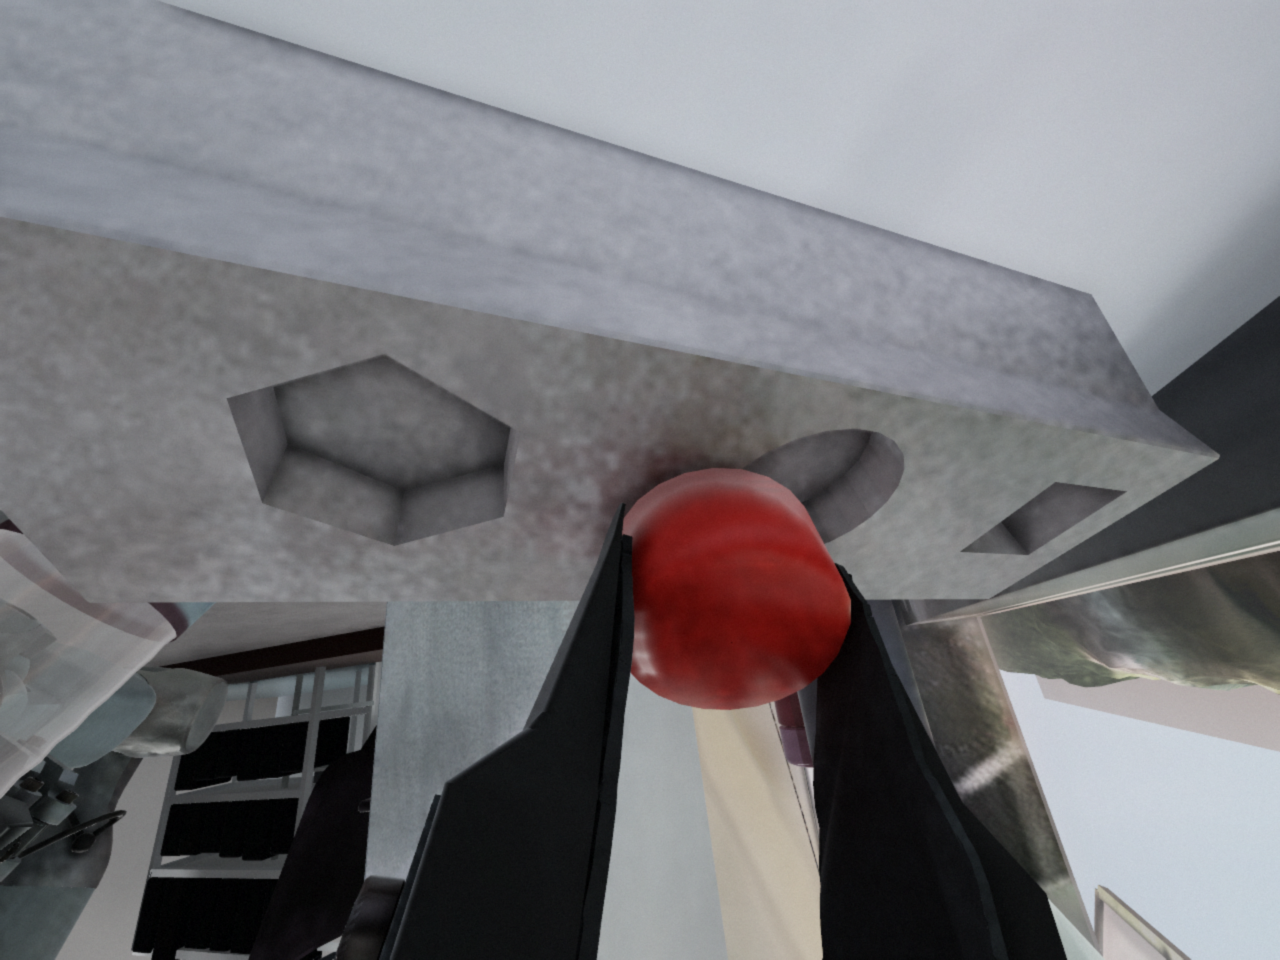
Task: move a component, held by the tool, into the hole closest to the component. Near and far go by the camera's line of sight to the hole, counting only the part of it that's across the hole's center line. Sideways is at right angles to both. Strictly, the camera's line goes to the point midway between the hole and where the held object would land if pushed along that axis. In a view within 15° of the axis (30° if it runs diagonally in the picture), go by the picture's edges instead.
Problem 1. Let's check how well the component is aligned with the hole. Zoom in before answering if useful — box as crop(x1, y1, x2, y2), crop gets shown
crop(260, 100, 1040, 880)
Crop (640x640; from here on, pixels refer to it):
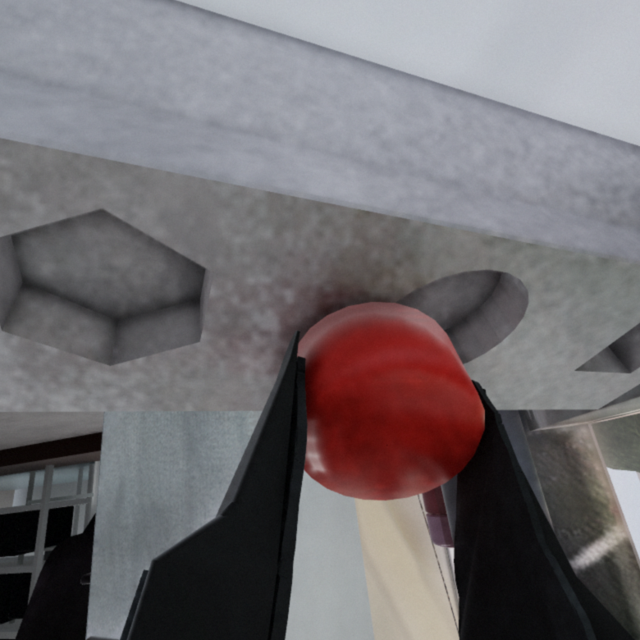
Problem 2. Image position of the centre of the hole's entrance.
(446, 330)
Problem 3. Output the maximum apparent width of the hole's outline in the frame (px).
173 px
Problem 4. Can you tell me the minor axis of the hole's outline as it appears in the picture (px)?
88 px
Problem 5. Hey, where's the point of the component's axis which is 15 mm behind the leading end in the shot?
(384, 433)
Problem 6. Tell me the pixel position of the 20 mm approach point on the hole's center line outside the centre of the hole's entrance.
(492, 421)
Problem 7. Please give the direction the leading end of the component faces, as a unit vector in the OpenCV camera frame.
[0.00, -0.52, 0.86]
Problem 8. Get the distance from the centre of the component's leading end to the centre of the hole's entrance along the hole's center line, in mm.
5.8 mm
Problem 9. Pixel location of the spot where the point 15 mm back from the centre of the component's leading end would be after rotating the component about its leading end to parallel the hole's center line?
(396, 447)
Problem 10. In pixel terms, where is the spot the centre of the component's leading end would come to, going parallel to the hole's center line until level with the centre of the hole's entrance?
(364, 348)
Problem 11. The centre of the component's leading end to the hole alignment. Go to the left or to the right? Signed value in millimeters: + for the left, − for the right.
-16.3
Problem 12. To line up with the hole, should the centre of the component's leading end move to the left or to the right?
right
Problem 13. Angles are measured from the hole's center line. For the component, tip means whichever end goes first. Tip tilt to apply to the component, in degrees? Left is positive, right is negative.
+1.8°
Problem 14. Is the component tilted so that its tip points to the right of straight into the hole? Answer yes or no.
yes
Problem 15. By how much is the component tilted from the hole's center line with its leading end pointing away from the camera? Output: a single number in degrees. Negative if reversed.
+20.6
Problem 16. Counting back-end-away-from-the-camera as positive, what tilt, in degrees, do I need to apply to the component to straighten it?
20.6 degrees
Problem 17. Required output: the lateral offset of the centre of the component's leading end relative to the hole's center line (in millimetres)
17.1 mm
